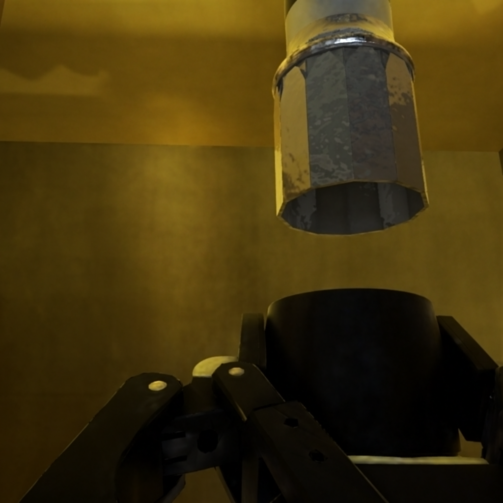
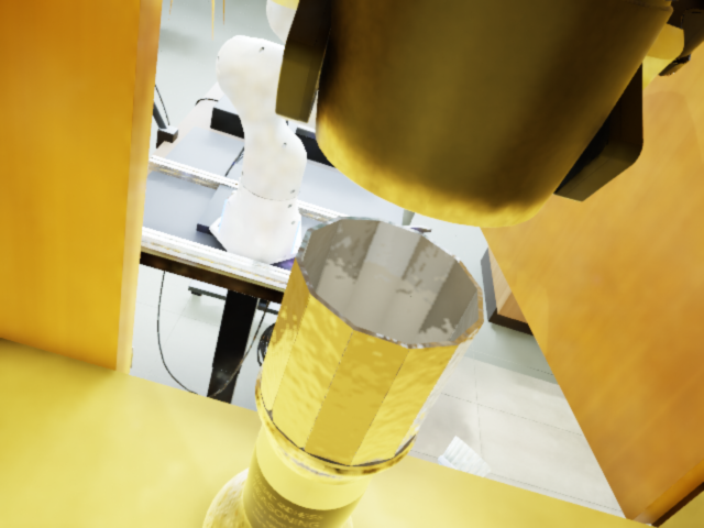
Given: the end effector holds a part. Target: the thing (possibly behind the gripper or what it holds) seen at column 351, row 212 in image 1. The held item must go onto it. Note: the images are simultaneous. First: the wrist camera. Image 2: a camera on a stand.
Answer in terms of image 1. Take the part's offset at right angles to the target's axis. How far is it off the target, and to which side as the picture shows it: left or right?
3.2 mm to the left
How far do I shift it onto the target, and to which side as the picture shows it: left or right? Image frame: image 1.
3.2 mm to the right
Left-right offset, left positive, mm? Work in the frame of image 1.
3.2 mm
